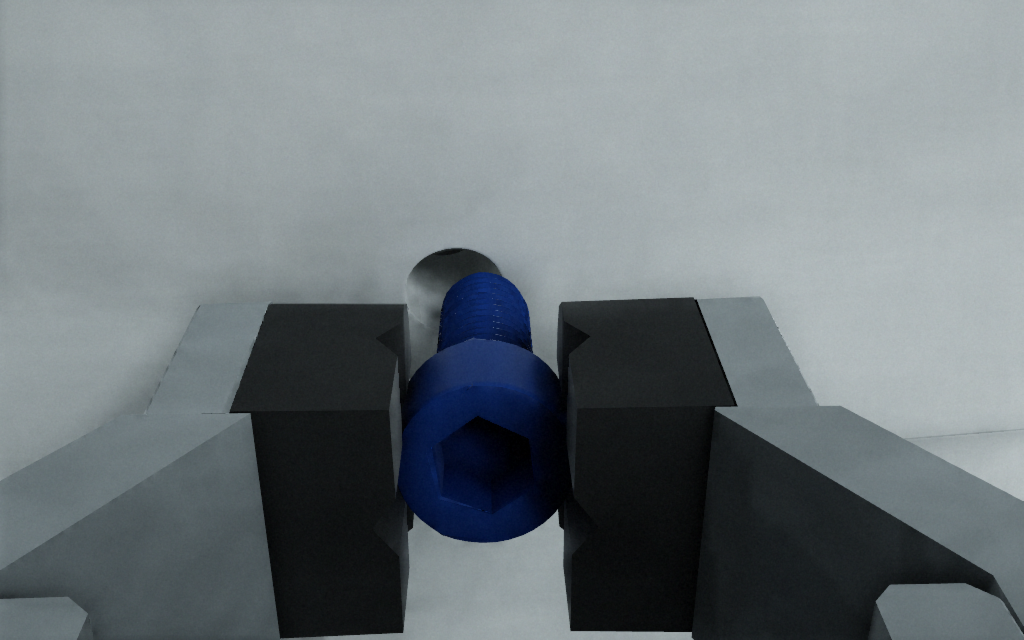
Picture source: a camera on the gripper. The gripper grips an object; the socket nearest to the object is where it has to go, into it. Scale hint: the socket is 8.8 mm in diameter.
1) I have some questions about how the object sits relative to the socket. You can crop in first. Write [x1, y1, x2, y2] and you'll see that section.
[280, 150, 770, 640]
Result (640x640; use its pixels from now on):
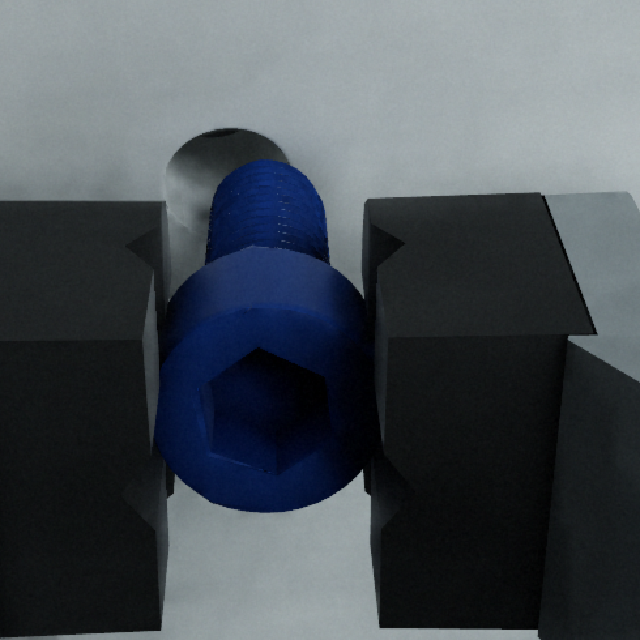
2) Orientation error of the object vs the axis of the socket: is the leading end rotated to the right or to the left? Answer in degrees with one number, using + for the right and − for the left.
4
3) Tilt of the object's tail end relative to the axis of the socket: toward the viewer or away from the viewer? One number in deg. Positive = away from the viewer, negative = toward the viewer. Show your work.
If it were straight, the object would be seen about 35° from end-on
It's seen about 22° from end-on
Its tail end leans 35 - 22 = 13° toward the viewer, so its leading end points away from the viewer
=> -13
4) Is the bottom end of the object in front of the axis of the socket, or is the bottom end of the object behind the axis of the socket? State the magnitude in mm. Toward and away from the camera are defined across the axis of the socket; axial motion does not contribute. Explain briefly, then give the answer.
Leading end at [267, 213], socket at [227, 185]
Gap along the axis ≈ 1.4 mm
Pushed straight in, it lands at [265, 202]
Its miss has a component of 24.0 px away from the viewer
Scale that way ≈ 11.92 px/mm
Offset = 24.0 / 11.92 = 2.0 mm
=> Behind, 2.0 mm
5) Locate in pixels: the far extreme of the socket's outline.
[237, 236]
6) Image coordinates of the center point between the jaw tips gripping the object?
[267, 292]
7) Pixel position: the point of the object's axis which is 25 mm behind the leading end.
[267, 388]
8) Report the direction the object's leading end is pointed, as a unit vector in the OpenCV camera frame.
[-0.02, -0.38, 0.93]
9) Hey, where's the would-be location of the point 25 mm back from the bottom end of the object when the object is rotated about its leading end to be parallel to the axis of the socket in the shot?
[316, 467]
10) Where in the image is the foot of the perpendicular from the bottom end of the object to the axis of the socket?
[229, 195]
